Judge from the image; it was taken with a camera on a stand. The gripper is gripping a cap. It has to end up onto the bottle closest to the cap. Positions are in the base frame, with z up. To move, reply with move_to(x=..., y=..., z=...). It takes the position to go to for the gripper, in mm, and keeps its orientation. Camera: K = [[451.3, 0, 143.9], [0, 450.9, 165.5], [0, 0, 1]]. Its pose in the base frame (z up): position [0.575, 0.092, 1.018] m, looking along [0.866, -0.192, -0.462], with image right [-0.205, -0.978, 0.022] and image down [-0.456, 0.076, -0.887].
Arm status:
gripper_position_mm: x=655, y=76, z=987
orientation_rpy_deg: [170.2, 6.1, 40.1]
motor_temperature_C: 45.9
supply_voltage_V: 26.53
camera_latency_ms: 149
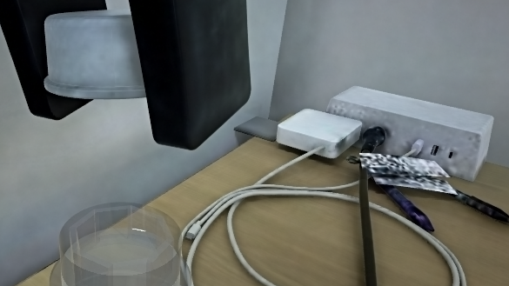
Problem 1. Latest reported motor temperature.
45.9 C
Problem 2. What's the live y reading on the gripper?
76
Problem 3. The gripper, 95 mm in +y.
move_to(x=655, y=171, z=987)
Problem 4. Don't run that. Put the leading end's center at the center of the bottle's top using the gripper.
move_to(x=651, y=77, z=956)
